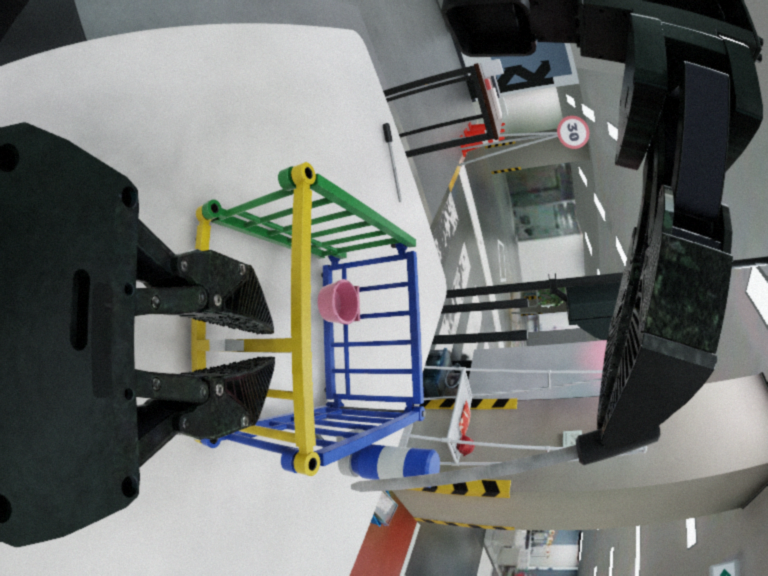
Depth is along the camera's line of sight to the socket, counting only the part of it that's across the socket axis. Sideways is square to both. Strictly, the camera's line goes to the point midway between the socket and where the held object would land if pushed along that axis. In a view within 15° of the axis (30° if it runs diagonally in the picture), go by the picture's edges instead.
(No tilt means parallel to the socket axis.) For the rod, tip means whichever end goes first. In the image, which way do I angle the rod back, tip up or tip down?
Tip up
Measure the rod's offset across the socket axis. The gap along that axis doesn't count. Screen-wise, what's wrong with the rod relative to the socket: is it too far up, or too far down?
It's too far down on the screen.
